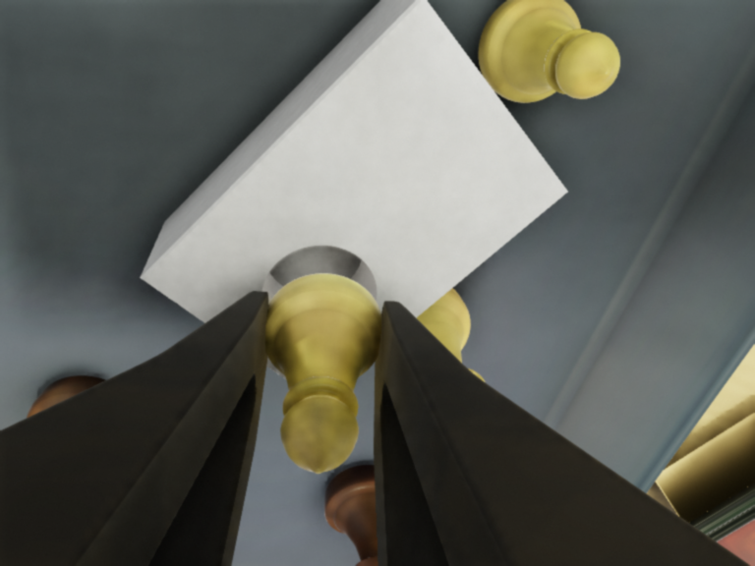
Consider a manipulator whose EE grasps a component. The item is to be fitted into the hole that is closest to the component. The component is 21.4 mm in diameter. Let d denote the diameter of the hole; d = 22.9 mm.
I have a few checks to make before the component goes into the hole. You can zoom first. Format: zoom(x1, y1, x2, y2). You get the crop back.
zoom(80, 146, 500, 566)
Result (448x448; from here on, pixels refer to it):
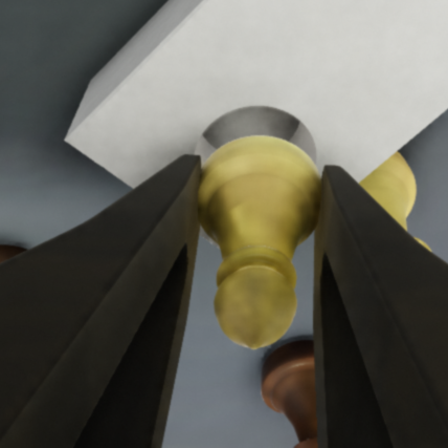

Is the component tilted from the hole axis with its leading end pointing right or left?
Right

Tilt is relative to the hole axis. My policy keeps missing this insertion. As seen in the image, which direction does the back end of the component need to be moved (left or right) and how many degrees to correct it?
Right, 6 degrees

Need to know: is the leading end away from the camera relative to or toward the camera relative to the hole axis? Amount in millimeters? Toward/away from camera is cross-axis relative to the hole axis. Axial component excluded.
0 mm

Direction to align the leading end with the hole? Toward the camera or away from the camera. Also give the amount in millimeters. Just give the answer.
0 mm
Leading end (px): (260, 188)
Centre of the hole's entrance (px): (256, 161)
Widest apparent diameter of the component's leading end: 125 px
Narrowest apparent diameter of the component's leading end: 104 px
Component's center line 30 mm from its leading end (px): (255, 319)
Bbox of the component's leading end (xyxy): [197, 133, 322, 238]
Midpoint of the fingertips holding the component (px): (260, 190)
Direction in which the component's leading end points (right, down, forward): [-0.06, -0.49, 0.87]
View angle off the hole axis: 31°

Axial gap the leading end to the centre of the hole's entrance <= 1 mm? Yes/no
No
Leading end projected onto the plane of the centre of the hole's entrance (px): (256, 159)
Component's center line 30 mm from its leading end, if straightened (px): (278, 318)
